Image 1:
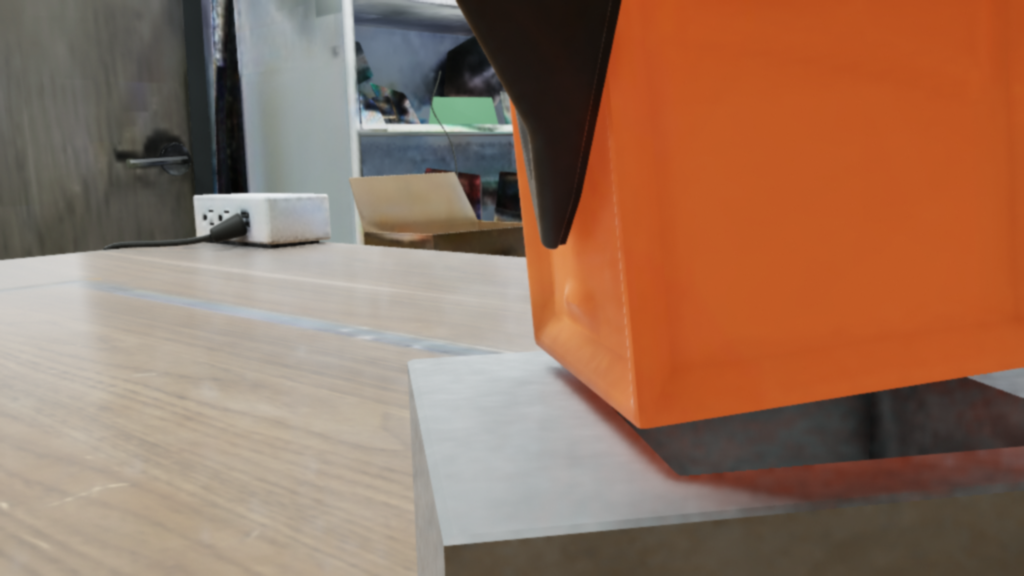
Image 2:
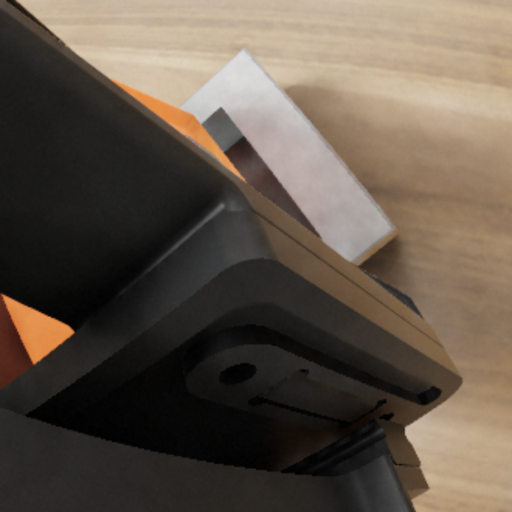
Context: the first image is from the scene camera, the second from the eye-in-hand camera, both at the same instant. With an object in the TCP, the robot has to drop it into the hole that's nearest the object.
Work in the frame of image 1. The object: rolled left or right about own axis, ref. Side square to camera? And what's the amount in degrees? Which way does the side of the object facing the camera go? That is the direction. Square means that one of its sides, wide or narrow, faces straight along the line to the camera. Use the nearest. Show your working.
Across its leading end, its midline runs from [575, 379] to [930, 325]
Square to the camera, that would run from [572, 360] to [968, 341]
So it's rolled about 25° right
Final answer: right, 25°
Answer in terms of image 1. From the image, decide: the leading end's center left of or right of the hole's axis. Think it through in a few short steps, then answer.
Leading end at [759, 351], hole at [799, 393]
Gap along the axis ≈ 6.4 mm
Pushed straight in, it lands at [758, 395]
Its miss has a component of 40.4 px left
Scale that way ≈ 7.33 px/mm
Offset = 40.4 / 7.33 = 5.5 mm
Final answer: left
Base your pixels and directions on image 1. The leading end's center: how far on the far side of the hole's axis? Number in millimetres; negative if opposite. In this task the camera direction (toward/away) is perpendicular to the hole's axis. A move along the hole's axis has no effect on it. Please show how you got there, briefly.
Image 1: leading end at [759, 351], hole at [799, 393]
Image 2: leading end at [180, 233], hole at [204, 223]
Let g be the gap along the axis, d the offset away from image 1's camera, and s the offset to the right in image 1
s ≈ -5.5 mm
In image 1 it looks 5.6 mm out along the axis: 0.97 g + 0.26 d + 0.01 s = 5.6
In image 2 it looks 3.8 mm across the axis (down is positive): -0.95 d - 0.31 s = 3.8
Solving: g = 6.4 mm, d = -2.2 mm
Final answer: -2.2
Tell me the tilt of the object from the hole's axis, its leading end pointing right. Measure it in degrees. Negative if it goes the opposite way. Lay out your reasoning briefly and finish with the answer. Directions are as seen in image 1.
Leading end at [759, 351]
30 mm back along its center line: [744, 137]
If it were straight, that would be at [761, 135]
The difference has a component of 17.4 px left
At about 7.59 px/mm, that's 17.4 / 7.59 = 2.3 mm
Its tail end leans asin(2.3 / 30) = 4° that way, so its leading end points right
Final answer: 4
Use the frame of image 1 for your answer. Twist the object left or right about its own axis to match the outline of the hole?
left
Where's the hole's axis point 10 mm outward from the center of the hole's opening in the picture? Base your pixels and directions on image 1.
[800, 324]
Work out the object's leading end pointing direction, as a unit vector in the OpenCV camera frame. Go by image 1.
[0.11, 0.99, 0.14]
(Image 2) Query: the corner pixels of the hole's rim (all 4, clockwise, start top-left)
[105, 208], [221, 106], [323, 240], [184, 341]
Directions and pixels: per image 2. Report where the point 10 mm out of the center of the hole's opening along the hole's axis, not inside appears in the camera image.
[190, 222]
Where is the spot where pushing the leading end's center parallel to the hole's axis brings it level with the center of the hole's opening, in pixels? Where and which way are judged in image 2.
[189, 233]
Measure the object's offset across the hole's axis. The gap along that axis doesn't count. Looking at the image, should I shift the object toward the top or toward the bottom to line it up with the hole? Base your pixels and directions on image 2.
Shift it toward the top of the image.
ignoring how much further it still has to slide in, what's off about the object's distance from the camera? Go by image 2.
it's too far
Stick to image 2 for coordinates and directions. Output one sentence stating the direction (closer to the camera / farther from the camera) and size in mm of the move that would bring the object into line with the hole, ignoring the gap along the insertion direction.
Move it 4.7 mm closer to the camera.
